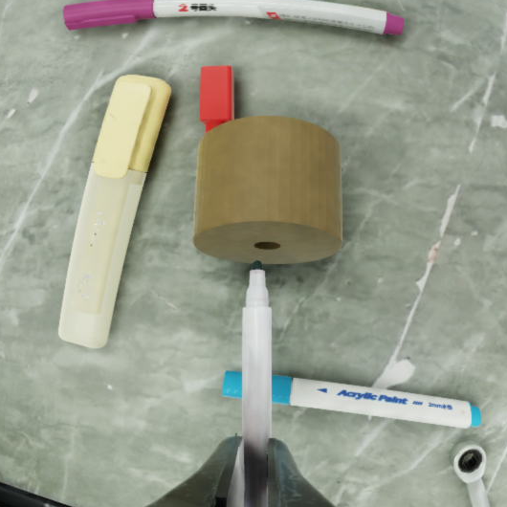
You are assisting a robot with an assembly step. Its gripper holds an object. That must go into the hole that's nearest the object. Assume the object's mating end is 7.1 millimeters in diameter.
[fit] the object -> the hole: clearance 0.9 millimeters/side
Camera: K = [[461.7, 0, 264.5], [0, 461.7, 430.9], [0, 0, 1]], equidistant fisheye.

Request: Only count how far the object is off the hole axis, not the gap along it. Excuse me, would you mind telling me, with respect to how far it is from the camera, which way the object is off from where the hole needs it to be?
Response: Too near the camera

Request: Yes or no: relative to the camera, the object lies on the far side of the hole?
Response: No

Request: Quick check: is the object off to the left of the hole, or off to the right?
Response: It's off to the left.

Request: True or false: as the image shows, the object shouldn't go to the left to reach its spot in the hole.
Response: True
